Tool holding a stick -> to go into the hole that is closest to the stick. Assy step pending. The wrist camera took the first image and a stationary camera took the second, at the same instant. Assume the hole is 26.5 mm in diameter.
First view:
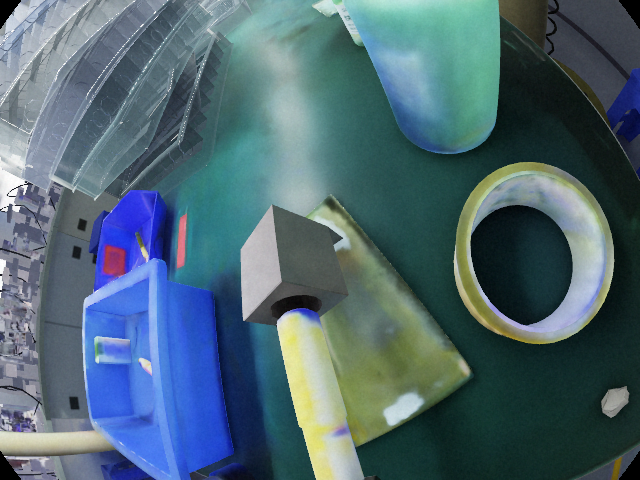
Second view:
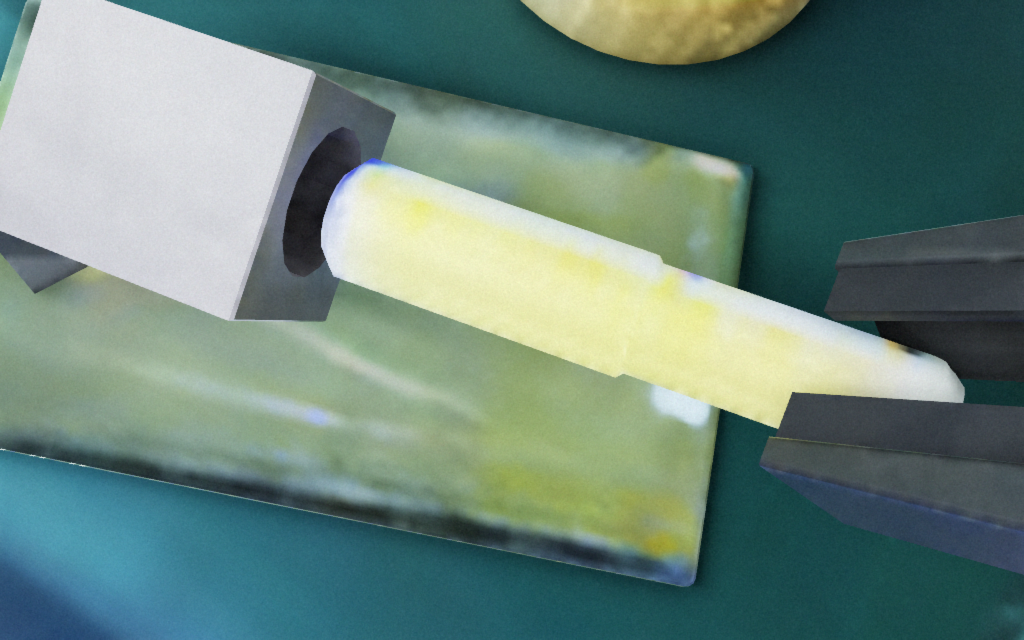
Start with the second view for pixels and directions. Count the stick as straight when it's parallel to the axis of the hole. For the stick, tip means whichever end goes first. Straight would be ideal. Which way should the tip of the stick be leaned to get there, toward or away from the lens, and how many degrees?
Away from the lens, 3°
